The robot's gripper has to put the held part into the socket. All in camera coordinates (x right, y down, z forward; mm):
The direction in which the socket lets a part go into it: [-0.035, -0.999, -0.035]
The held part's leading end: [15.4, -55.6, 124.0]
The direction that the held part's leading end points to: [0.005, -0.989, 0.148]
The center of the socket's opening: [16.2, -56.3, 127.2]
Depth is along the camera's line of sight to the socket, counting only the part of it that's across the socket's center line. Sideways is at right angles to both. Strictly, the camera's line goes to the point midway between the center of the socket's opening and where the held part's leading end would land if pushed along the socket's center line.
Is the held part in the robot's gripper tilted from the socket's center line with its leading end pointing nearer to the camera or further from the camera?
Further
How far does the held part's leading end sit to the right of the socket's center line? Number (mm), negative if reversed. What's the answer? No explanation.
-0.3
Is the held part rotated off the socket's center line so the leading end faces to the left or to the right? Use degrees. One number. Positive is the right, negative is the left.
1
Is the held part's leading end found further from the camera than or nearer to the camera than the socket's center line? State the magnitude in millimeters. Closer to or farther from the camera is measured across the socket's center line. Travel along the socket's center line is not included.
3.3 mm nearer
